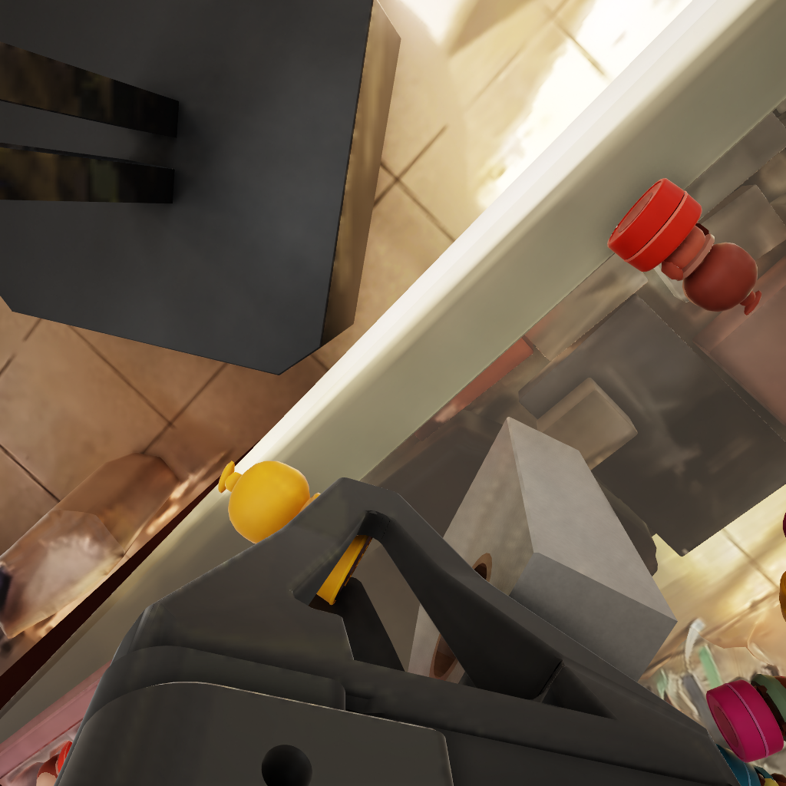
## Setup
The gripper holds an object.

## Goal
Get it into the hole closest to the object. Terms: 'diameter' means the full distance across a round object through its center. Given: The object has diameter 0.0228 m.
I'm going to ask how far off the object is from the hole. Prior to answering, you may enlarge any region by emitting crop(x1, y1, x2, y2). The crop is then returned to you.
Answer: crop(80, 306, 560, 786)
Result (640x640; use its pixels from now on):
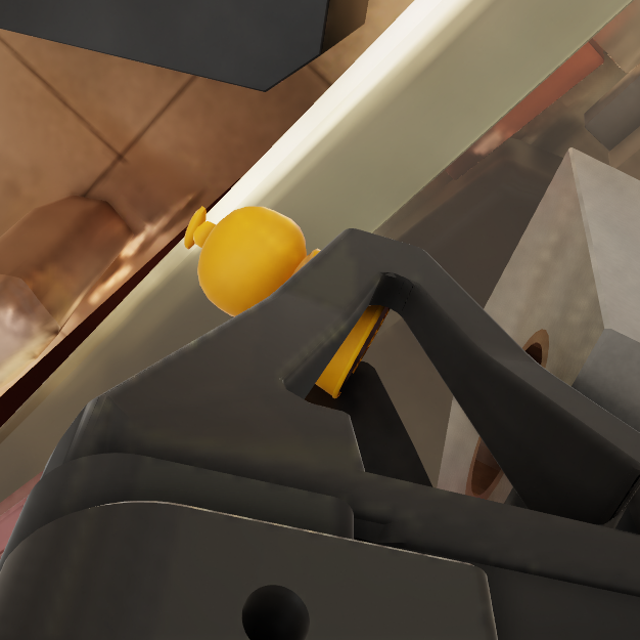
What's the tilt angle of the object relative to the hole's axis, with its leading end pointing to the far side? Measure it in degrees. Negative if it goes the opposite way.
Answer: -4
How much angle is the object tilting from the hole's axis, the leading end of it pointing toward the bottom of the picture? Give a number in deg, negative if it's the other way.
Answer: +4
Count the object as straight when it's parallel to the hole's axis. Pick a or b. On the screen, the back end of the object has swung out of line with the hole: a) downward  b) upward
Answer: b
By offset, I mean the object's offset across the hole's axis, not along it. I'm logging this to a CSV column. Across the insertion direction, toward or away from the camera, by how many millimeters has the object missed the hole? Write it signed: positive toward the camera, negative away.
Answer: 1.8
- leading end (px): x=373, y=334
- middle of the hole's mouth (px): x=506, y=416
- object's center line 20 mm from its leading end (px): x=269, y=272
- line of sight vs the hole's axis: 78°
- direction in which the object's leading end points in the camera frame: [0.87, 0.48, -0.13]
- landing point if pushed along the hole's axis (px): x=513, y=405
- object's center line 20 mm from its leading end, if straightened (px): x=263, y=279
